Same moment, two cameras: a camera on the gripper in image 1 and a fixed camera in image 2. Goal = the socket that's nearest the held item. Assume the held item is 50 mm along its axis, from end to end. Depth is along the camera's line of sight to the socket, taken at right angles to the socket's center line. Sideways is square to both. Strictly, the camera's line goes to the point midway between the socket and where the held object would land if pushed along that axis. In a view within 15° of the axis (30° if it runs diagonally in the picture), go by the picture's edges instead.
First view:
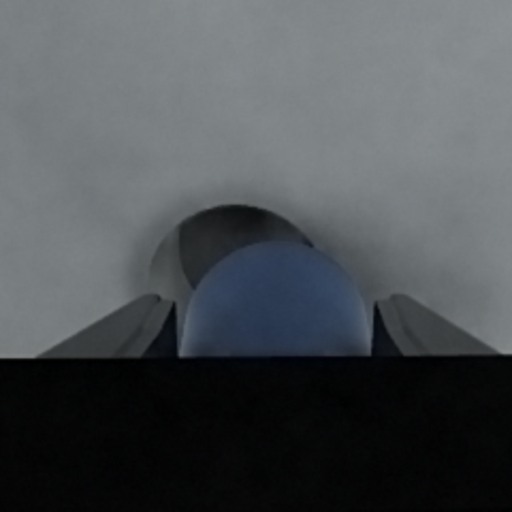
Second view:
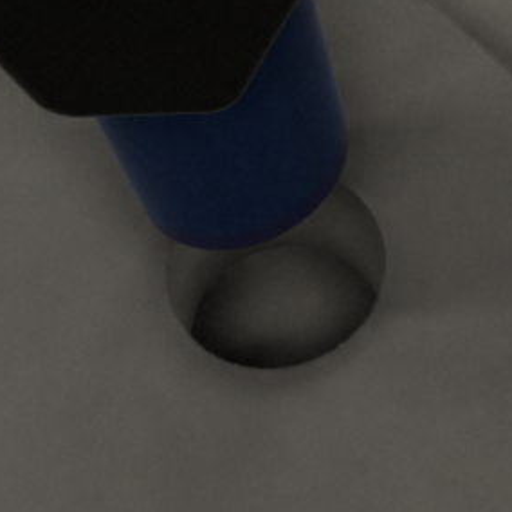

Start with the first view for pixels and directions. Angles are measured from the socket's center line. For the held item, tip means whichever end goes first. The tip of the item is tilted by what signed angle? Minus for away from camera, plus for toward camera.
-8°
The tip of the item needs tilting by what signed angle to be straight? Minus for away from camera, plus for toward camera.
+8°
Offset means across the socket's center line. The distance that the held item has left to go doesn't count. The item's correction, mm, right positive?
-4.6 mm
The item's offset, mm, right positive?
4.6 mm
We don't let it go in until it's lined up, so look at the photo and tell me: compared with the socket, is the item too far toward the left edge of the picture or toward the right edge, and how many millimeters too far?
Toward the right edge, 4.6 mm
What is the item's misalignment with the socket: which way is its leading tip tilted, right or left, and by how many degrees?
Left, 5 degrees
